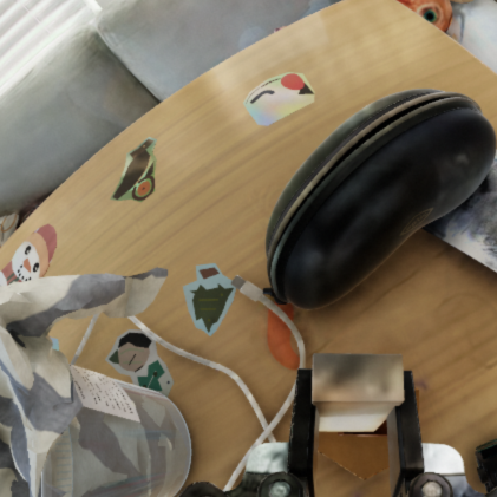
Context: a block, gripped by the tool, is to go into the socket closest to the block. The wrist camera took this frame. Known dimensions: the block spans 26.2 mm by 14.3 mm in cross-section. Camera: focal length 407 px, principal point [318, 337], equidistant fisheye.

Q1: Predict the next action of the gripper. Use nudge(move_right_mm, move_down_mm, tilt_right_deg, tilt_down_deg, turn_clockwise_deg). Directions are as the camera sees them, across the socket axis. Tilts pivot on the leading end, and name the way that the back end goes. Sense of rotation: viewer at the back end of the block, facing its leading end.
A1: nudge(7.0, 2.0, -12, 9, 2)
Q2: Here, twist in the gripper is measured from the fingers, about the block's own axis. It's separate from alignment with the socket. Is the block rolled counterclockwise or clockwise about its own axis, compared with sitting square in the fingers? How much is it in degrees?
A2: Counterclockwise, 1 degree
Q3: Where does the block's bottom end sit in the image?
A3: [346, 416]
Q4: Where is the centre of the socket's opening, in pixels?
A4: [365, 420]
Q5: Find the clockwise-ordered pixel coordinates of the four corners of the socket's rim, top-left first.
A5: [338, 403], [394, 404], [393, 436], [337, 435]
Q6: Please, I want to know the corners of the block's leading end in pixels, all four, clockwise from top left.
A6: [318, 401], [374, 401], [374, 431], [318, 431]
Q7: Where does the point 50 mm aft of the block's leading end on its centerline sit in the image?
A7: [353, 395]
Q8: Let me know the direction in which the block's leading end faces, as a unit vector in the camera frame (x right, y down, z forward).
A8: [0.02, 0.34, 0.94]
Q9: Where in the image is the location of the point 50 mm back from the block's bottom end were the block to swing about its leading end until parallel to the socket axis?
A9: [323, 416]
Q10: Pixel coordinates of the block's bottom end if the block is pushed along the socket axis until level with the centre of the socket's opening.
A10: [351, 416]
